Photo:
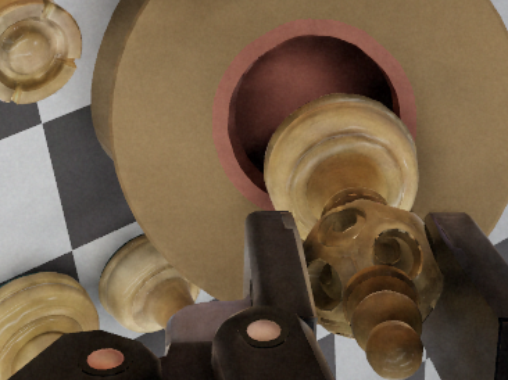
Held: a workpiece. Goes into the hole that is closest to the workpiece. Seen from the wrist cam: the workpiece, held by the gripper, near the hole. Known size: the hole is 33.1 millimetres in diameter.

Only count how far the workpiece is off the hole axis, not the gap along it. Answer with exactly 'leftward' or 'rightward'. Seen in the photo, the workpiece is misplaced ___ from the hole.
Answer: rightward

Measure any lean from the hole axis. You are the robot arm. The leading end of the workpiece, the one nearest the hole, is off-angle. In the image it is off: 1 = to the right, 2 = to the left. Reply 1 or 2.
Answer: 2

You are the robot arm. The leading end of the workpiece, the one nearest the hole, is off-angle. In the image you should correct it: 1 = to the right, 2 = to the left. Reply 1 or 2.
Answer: 1

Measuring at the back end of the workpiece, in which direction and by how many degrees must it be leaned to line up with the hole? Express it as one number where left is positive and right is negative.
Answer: +5.4°

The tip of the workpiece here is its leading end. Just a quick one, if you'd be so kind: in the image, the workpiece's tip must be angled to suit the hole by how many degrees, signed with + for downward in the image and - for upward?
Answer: +13.8°

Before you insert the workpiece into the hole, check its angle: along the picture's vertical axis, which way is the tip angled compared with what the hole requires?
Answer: Up

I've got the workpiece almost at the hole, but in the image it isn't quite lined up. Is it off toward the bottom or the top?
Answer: bottom

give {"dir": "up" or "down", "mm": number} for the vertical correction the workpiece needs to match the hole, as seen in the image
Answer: {"dir": "up", "mm": 7.5}
